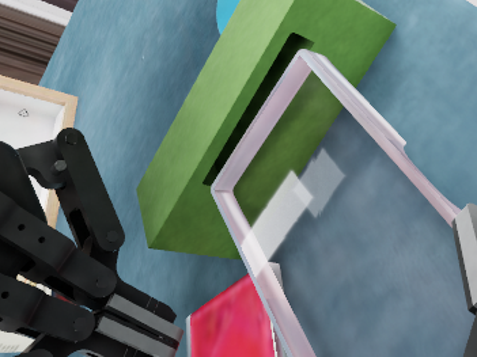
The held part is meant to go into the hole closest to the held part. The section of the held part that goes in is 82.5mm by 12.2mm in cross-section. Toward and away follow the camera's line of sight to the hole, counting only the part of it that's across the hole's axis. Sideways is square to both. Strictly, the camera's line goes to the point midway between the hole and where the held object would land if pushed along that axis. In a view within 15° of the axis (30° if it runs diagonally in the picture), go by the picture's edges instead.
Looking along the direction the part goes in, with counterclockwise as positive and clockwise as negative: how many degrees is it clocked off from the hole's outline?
2°
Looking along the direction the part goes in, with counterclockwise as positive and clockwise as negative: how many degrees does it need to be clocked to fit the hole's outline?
-2°
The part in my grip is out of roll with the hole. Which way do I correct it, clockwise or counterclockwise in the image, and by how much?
Clockwise, by 2°.
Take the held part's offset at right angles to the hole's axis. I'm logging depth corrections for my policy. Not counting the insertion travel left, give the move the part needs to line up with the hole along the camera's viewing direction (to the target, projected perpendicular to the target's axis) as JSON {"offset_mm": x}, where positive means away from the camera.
{"offset_mm": -2}
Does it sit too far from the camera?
Yes.
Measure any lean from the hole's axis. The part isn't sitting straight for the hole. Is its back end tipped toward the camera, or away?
Away
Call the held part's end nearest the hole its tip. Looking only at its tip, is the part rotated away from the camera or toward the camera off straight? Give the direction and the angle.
Toward the camera, 10°
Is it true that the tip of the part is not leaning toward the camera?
No
